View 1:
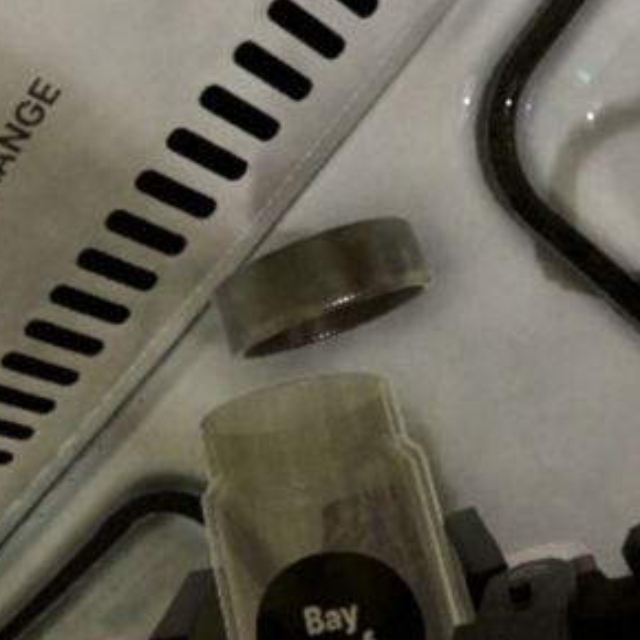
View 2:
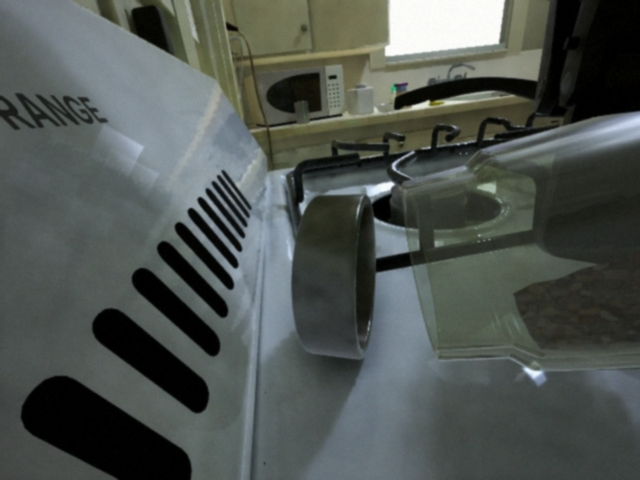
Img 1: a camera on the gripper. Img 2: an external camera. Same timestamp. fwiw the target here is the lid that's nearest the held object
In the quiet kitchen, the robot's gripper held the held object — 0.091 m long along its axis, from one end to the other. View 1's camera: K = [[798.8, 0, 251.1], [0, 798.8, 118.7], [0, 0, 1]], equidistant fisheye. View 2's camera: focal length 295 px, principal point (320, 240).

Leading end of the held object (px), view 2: (421, 267)

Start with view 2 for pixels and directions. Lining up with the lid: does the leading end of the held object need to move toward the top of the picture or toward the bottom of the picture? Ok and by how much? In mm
2.3 mm down

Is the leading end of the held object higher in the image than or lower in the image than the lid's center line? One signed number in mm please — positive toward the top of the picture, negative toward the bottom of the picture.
2.3
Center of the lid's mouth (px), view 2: (367, 274)
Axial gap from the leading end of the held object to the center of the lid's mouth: 13.3 mm
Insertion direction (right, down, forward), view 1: [-0.33, -0.86, 0.39]

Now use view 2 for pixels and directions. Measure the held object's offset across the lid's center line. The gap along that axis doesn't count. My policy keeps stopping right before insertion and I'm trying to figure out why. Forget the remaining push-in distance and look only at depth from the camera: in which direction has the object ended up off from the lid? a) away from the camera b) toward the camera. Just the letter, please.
b

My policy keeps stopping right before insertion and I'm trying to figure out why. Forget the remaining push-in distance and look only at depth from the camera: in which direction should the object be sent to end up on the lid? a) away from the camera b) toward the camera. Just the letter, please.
a
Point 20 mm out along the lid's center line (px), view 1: (369, 416)
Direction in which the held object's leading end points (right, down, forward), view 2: [-0.91, 0.20, 0.37]
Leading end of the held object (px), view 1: (295, 406)

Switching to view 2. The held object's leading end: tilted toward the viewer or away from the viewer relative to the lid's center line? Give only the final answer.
Away

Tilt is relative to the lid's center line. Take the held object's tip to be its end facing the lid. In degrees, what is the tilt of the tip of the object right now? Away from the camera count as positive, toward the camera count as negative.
+7°
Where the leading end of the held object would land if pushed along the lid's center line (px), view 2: (360, 265)
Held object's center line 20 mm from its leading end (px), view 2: (528, 250)
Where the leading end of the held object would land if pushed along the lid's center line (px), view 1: (272, 343)
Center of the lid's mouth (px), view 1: (334, 323)
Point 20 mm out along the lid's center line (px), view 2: (446, 278)

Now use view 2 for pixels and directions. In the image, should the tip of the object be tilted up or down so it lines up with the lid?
up

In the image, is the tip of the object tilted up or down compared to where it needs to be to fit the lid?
down
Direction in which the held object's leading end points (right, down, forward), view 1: [-0.20, -0.79, 0.58]

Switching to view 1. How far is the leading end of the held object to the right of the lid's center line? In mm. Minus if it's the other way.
-12.8

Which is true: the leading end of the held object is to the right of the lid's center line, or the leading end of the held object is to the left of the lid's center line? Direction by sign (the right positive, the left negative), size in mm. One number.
-12.8

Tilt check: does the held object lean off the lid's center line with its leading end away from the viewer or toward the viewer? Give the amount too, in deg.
12° away

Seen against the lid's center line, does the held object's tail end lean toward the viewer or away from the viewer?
Toward
